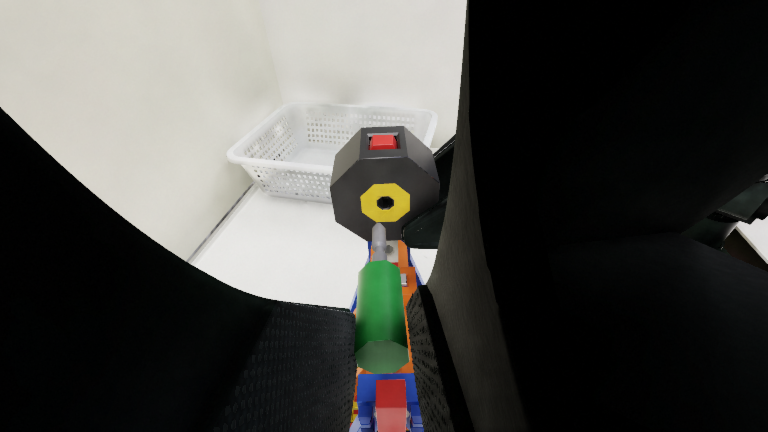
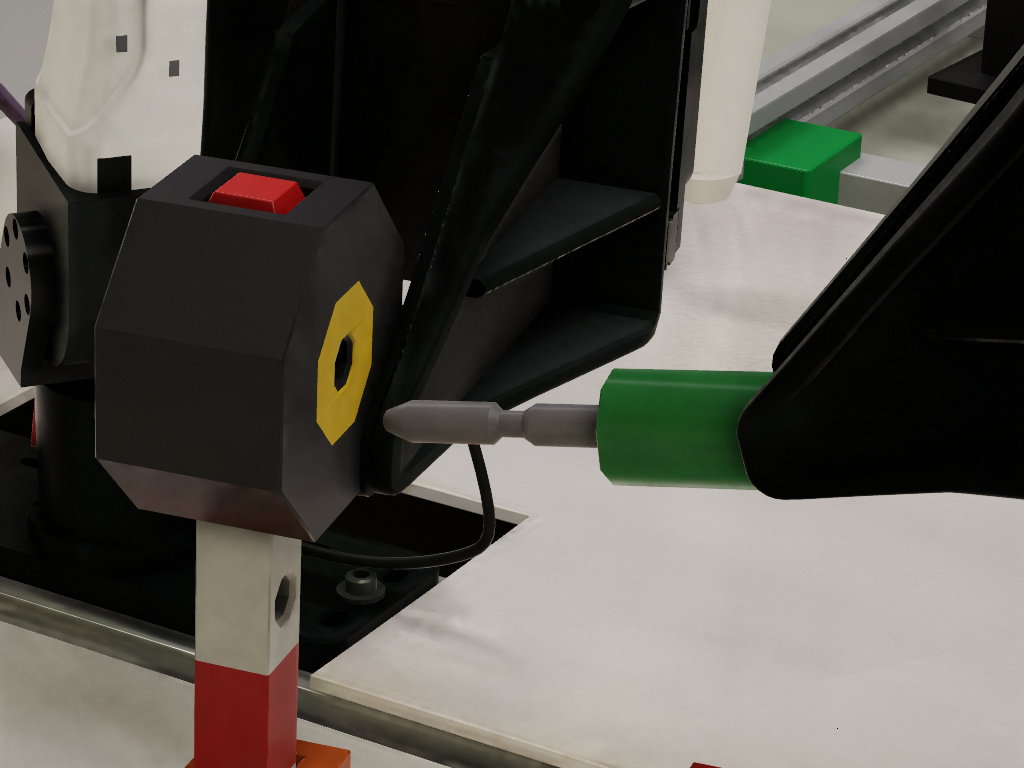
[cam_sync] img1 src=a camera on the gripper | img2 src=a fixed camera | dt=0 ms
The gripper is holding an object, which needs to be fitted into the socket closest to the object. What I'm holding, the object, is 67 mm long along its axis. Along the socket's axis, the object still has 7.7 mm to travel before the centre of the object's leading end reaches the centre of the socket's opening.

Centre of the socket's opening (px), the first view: [385, 203]
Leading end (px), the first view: [378, 225]
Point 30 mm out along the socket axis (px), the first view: [387, 252]
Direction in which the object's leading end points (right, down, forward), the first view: [-0.03, -0.53, 0.85]
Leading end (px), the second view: [385, 420]
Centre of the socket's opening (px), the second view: [344, 363]
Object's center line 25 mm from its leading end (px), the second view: [554, 425]
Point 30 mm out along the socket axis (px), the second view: [545, 397]
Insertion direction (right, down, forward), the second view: [-0.95, -0.16, 0.26]
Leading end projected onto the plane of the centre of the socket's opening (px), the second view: [334, 411]
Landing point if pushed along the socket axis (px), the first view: [378, 214]

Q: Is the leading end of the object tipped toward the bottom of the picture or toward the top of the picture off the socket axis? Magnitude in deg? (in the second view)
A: 8° down

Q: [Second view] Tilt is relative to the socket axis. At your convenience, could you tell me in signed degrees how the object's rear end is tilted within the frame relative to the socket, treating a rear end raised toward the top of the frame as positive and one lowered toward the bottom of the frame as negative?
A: +8°

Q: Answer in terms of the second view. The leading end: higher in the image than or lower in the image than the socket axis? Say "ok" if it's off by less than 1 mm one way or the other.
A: Lower

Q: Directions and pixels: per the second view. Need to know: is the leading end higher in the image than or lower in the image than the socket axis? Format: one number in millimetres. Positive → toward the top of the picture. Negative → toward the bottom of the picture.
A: -7.0

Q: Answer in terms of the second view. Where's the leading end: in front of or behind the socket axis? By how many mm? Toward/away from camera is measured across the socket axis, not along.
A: 0.6 mm in front

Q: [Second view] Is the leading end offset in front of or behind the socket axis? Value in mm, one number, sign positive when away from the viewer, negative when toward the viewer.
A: -0.6

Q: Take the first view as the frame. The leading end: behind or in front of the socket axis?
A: Behind
